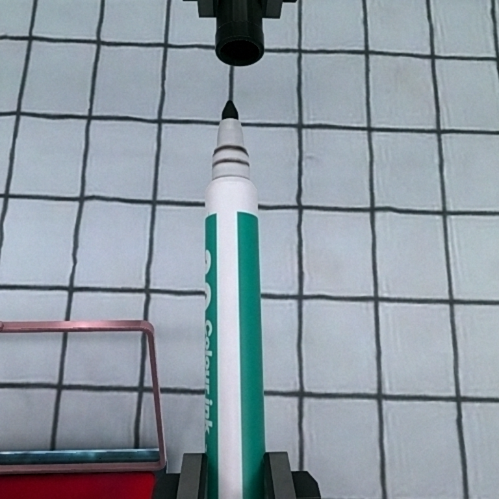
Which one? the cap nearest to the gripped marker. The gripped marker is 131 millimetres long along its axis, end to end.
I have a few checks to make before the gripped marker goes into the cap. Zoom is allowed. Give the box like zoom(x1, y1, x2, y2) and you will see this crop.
zoom(160, 0, 360, 200)
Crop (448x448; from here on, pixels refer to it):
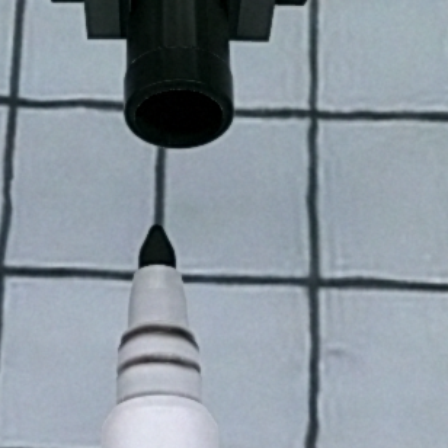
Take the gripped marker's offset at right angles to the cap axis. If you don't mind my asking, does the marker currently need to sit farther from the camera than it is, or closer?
closer
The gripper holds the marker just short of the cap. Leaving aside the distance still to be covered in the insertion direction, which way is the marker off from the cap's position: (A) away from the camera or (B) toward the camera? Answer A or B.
A
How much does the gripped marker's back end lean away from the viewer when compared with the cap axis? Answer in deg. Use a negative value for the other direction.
+1
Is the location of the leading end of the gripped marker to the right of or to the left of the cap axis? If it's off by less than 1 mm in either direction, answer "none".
left
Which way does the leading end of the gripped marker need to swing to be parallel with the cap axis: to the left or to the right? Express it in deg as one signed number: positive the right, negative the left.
0
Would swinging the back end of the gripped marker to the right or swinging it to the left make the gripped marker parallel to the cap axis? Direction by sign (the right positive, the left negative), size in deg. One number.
0
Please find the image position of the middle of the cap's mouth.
(179, 118)
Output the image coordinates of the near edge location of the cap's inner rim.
(179, 89)
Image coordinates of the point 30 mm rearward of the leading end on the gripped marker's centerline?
(159, 419)
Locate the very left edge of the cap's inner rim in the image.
(134, 118)
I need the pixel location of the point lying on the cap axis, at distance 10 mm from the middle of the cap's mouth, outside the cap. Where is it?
(180, 177)
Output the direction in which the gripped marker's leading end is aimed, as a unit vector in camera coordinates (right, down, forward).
[-0.02, -0.96, 0.28]
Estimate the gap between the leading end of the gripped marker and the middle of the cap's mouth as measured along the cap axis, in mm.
15.7 mm
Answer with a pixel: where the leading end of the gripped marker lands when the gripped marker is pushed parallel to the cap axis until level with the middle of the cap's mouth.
(155, 133)
